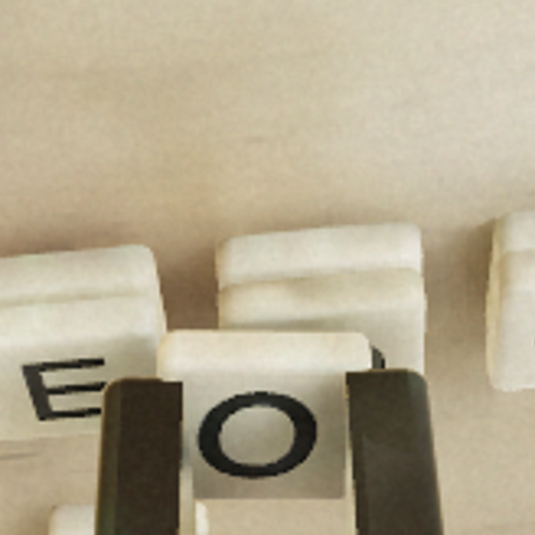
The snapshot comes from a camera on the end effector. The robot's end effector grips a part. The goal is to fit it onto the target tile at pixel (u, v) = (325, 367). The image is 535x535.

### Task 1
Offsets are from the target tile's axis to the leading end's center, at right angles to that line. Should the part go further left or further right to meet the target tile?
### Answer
right
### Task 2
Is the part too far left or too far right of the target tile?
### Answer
left
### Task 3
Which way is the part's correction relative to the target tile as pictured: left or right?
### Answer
Right
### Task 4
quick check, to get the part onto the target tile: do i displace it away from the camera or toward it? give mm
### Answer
away from the camera, 3.6 mm
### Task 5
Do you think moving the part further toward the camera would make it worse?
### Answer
Yes
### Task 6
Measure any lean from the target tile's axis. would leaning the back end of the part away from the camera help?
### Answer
yes
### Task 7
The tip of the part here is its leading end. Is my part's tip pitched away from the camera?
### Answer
Yes.
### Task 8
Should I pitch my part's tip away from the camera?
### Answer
No.
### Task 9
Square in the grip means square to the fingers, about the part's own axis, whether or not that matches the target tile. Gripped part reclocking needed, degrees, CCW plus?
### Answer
+6°
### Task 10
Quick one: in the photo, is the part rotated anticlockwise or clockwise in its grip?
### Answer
It's rotated clockwise in its grip.
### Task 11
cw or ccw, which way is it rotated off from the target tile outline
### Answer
cw
